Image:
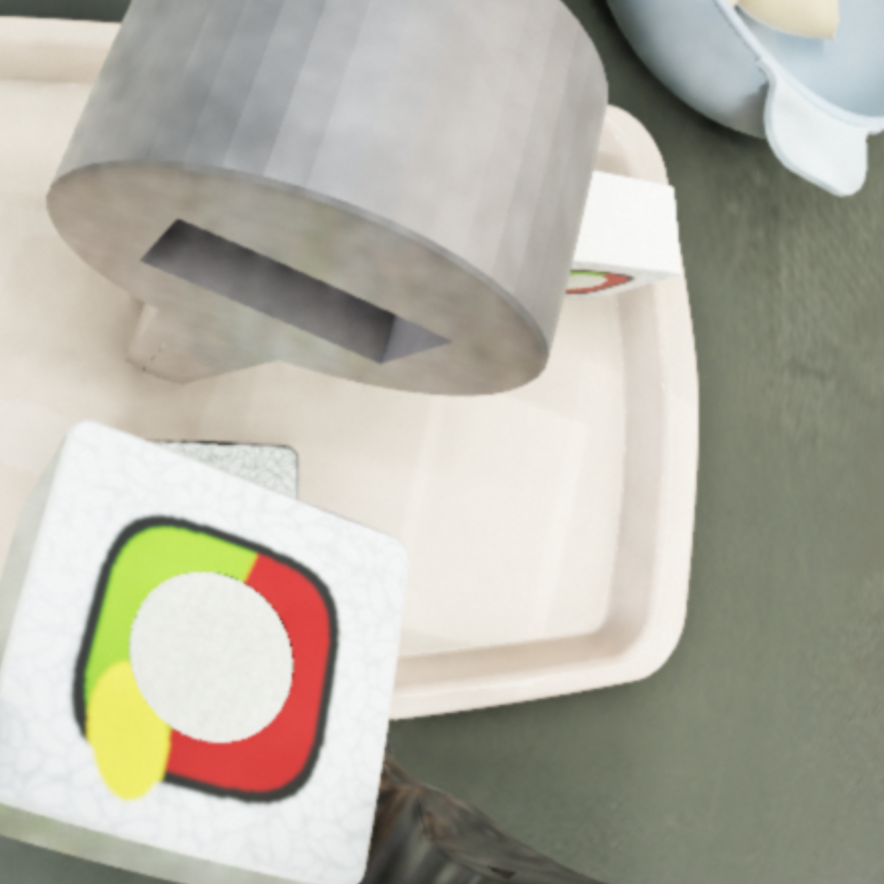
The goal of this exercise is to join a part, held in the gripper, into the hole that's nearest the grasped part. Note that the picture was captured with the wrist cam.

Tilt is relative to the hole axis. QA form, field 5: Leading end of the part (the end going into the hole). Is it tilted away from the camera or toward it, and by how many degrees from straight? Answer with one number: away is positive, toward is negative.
22.7°
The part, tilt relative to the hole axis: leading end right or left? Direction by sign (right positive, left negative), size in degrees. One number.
-6.3
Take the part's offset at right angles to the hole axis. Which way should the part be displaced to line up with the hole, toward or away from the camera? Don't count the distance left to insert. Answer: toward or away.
away
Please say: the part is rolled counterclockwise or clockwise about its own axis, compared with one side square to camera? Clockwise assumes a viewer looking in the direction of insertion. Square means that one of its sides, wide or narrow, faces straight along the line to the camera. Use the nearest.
Clockwise
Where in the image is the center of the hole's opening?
(290, 298)
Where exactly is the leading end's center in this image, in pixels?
(211, 517)
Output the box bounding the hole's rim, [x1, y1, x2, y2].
[139, 217, 454, 364]
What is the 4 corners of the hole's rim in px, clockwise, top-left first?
(177, 217), (454, 341), (380, 364), (139, 260)
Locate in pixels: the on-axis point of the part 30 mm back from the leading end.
(152, 789)
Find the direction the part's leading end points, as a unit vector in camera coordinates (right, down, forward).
[0.20, -0.83, 0.52]
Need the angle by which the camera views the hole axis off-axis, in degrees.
72.4 degrees
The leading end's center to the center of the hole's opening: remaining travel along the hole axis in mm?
32 mm
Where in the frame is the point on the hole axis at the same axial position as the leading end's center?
(211, 530)
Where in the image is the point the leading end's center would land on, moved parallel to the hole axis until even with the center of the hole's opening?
(304, 247)
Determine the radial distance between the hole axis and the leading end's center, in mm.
20 mm
